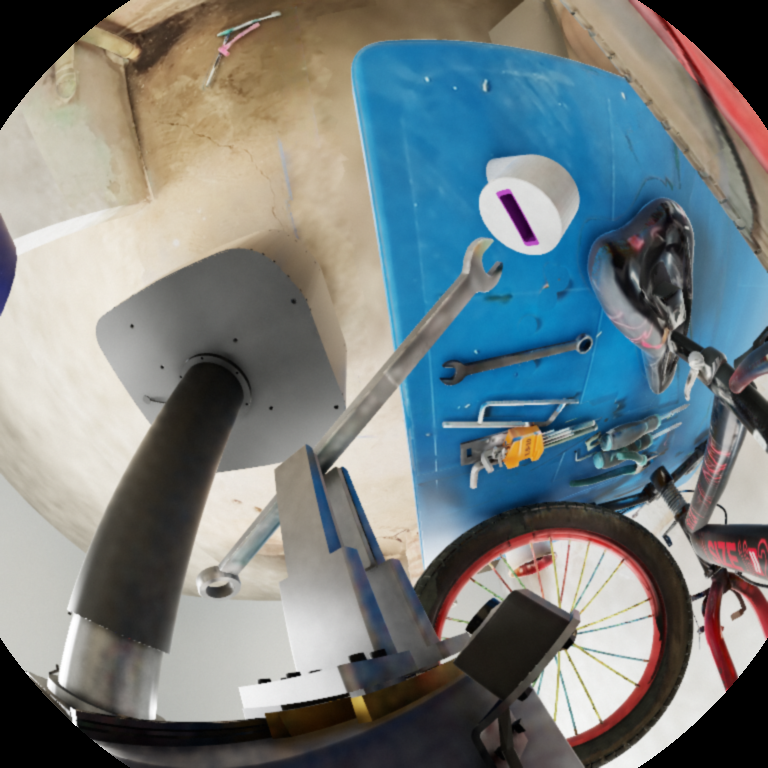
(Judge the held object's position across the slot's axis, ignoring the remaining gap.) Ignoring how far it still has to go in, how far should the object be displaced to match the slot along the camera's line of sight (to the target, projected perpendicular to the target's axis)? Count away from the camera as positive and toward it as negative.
-3.2 mm

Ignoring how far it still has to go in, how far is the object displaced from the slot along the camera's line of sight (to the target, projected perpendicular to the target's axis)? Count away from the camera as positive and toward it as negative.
+3.2 mm

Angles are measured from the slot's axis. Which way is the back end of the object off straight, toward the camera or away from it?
Away from the camera, by 3°.

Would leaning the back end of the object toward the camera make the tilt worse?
No

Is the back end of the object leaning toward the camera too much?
No

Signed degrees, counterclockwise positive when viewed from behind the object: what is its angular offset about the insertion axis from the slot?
-12
